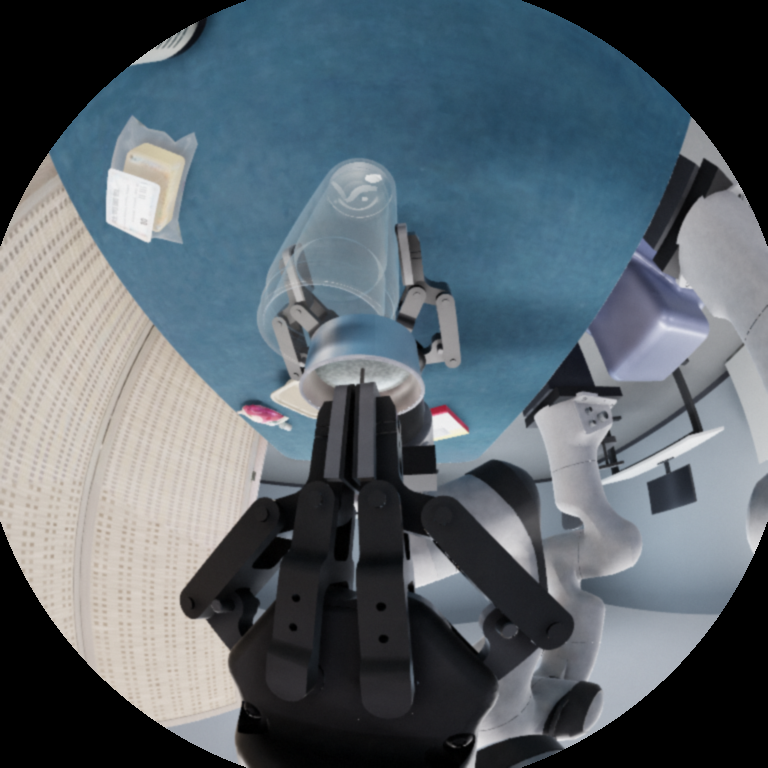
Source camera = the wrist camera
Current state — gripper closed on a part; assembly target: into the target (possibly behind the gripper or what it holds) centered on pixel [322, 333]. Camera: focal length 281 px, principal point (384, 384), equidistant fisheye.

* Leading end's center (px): (363, 351)
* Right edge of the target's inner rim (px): (383, 341)
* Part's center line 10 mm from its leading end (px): (362, 370)
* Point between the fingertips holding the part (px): (360, 411)
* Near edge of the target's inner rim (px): (325, 286)
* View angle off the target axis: 50°
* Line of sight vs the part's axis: 52°
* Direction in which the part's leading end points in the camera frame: [-0.01, -0.86, 0.52]
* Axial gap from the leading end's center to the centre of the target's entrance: 4.9 mm
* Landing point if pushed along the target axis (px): (364, 343)
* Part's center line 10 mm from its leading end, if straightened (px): (361, 370)
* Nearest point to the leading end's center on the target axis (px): (321, 341)
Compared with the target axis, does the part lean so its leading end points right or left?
Left
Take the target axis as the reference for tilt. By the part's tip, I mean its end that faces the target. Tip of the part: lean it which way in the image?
Right
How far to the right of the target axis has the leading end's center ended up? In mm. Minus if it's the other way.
18.9
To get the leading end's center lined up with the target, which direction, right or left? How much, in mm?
18.9 mm left
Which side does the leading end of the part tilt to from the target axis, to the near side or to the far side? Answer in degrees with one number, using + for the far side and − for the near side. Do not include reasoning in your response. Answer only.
1
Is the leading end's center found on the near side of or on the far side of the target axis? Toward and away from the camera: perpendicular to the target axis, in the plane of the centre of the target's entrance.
Far side
